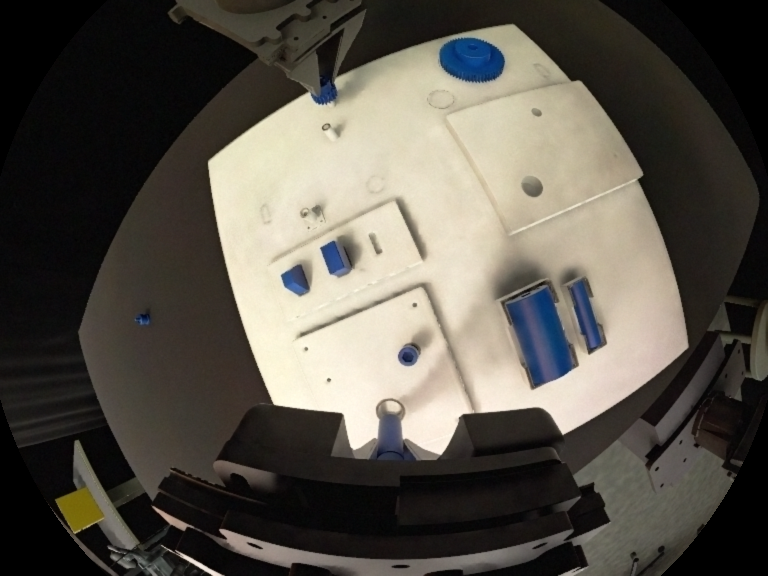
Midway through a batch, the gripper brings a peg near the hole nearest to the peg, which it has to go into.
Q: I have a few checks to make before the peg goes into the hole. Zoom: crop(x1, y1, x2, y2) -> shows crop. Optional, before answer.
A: crop(340, 380, 440, 480)
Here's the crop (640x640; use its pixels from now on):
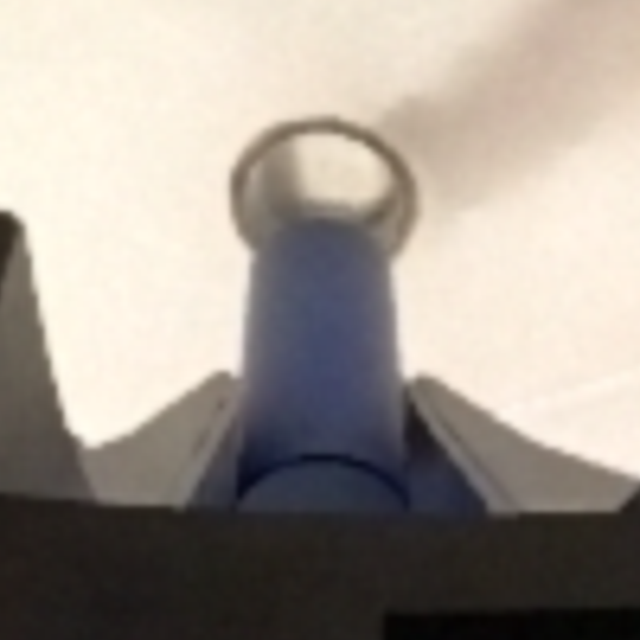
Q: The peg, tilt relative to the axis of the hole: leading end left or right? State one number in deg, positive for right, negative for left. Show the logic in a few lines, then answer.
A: Leading end at (320, 280)
30 mm back along its center line: (320, 419)
If it were straight, that would be at (263, 414)
The difference has a component of 54.0 px right
At about 10.86 px/mm, that's 54.0 / 10.86 = 5.0 mm
Its back end leans asin(5.0 / 30) = 10° that way, so its leading end points left
Answer: -10
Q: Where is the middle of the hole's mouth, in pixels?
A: (324, 204)
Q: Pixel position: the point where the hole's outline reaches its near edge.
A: (352, 137)
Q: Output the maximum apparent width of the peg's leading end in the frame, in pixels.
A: 146 px
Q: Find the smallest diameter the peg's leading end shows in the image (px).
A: 125 px
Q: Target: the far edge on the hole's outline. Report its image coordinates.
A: (296, 269)
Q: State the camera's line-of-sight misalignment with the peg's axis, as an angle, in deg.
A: 27°
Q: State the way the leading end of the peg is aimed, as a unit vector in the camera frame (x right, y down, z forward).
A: [0.02, 0.03, 1.00]
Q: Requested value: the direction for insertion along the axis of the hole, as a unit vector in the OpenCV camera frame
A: [0.19, 0.04, 0.98]
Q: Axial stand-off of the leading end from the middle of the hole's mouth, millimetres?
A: 15.9 mm
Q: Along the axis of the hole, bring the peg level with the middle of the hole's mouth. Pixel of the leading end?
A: (344, 222)
